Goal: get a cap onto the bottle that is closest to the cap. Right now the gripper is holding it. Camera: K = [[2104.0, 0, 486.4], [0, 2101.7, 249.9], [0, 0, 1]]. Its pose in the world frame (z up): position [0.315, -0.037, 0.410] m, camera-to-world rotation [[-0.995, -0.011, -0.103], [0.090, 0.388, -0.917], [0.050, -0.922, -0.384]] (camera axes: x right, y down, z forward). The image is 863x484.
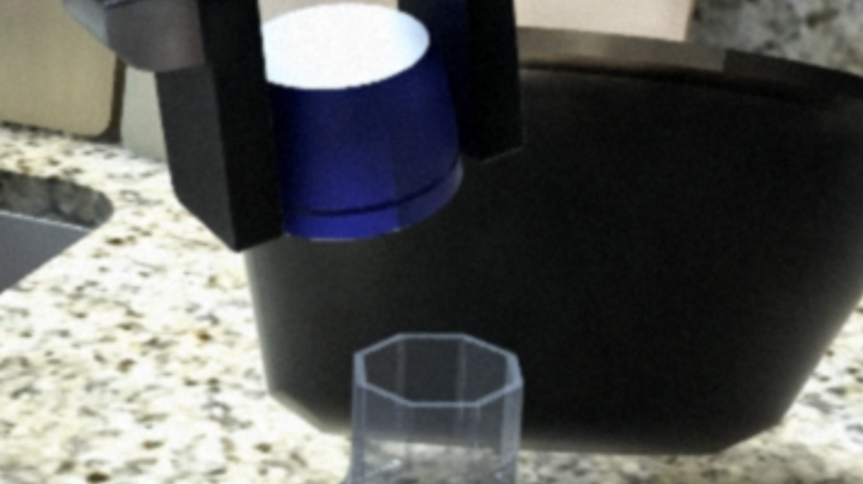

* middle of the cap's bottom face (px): (348, 185)
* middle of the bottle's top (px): (437, 368)
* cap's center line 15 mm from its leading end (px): (339, 88)
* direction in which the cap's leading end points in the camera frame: [0.04, 0.85, 0.53]
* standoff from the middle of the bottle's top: 31.0 mm
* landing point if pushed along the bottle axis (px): (343, 386)
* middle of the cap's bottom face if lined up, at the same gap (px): (446, 171)
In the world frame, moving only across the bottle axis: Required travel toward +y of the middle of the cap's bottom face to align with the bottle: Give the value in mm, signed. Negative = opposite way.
-6.1
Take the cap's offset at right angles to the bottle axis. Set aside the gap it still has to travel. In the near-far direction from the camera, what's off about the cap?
It's too near the camera.
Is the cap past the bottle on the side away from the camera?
No
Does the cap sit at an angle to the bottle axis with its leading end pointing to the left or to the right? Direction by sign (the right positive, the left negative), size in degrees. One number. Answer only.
6
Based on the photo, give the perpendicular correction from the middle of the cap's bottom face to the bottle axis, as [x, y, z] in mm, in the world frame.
[-13.9, -6.1, 0.0]
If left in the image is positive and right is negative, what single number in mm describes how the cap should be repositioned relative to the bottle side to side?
-13.5 mm
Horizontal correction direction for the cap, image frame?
right
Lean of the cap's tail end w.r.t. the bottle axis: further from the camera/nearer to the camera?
nearer
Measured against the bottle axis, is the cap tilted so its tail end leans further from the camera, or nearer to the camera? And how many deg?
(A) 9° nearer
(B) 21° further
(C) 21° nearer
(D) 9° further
A
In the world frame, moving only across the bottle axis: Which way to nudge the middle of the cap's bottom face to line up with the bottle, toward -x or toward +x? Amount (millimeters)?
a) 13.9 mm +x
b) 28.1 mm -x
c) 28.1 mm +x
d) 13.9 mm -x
d
